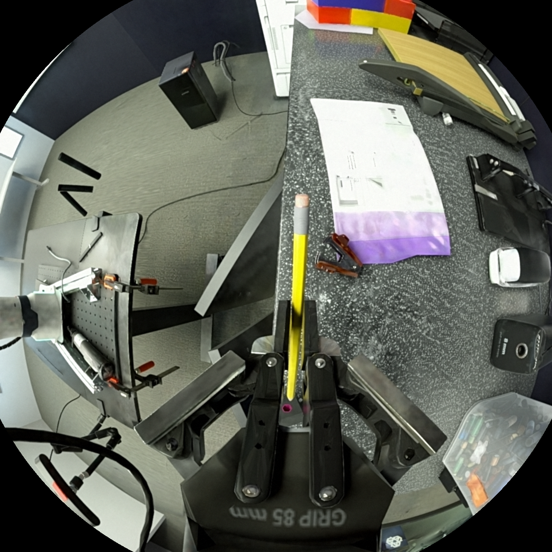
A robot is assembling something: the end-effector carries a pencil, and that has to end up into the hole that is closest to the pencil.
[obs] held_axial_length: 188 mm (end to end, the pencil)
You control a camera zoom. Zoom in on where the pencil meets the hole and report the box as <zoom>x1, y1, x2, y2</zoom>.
<zoom>240, 360, 340, 460</zoom>
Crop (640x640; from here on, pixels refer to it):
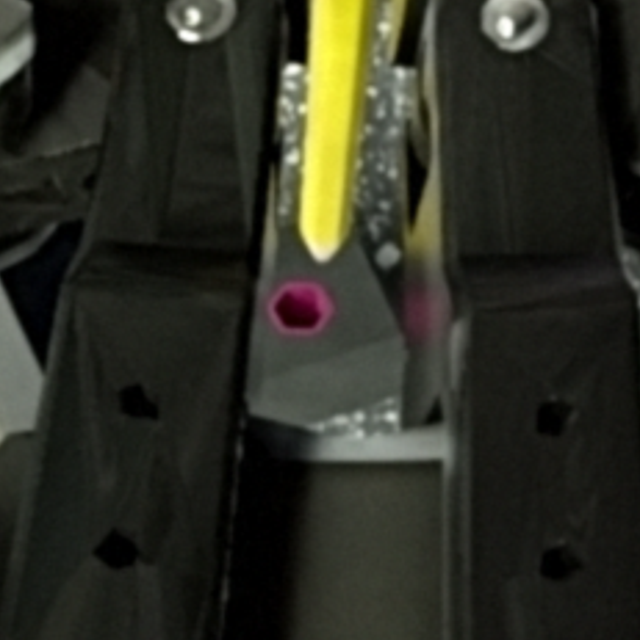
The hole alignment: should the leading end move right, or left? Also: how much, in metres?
Left, 0.0043 m
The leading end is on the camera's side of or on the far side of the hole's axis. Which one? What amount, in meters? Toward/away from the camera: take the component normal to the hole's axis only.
Camera's side, 0.0058 m
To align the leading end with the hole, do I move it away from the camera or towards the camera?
Away
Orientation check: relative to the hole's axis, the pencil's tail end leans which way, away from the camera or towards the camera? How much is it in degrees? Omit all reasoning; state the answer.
Towards, 1.1°
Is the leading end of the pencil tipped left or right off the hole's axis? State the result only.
Left
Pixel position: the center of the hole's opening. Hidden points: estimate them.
[300, 308]
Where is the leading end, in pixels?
[321, 264]
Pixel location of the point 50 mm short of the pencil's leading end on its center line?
[337, 93]
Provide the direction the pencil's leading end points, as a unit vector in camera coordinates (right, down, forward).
[0.01, 0.87, 0.49]
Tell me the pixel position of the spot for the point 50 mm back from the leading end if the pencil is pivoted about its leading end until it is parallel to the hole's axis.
[304, 91]
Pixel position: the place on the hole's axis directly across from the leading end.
[291, 237]
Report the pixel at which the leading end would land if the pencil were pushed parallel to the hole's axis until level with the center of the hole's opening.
[328, 333]
